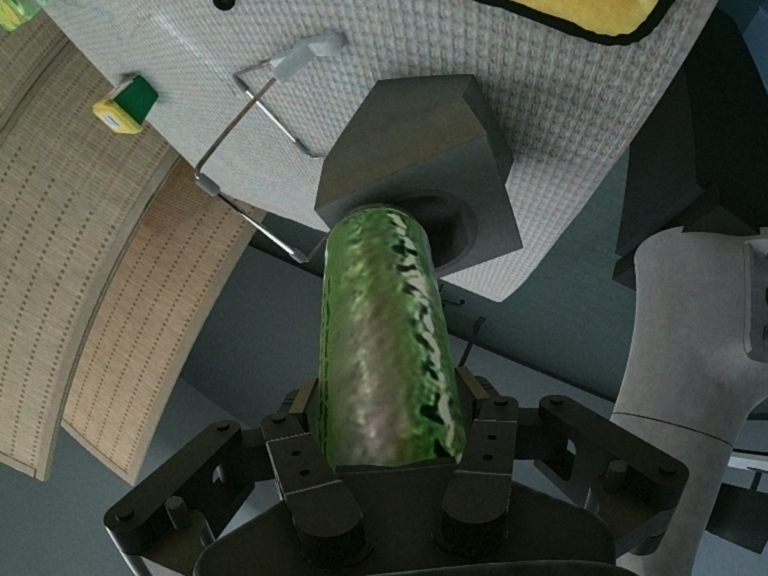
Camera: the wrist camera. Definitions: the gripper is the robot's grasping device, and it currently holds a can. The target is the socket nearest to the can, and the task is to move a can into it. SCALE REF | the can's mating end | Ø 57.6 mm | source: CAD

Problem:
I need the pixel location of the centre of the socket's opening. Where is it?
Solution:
x=422, y=236
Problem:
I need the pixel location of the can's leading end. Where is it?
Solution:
x=376, y=239
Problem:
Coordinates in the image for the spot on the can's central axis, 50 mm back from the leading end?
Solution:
x=381, y=310
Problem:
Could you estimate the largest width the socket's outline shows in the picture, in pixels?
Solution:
99 px
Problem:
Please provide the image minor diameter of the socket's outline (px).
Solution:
74 px
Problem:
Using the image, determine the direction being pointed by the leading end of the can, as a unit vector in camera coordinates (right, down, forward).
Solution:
[-0.06, -0.77, 0.64]
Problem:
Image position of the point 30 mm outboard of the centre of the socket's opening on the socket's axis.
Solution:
x=428, y=274
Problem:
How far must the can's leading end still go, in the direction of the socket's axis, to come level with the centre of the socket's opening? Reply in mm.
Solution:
3.5 mm
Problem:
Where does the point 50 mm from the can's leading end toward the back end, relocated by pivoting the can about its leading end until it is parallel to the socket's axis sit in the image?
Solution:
x=378, y=309
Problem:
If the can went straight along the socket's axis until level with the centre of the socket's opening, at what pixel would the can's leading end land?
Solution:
x=376, y=235
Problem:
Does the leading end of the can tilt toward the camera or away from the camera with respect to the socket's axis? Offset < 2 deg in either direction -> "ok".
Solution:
ok
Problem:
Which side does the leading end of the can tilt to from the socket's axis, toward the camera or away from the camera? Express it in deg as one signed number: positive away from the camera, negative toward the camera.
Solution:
-1
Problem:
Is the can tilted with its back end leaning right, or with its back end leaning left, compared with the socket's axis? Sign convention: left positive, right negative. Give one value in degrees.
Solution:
-2
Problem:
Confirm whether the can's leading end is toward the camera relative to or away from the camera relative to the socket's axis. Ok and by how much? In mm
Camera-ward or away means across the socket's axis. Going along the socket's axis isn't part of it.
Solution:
toward, 4.6 mm
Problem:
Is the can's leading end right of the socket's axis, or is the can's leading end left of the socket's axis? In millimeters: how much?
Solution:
left, 26.4 mm
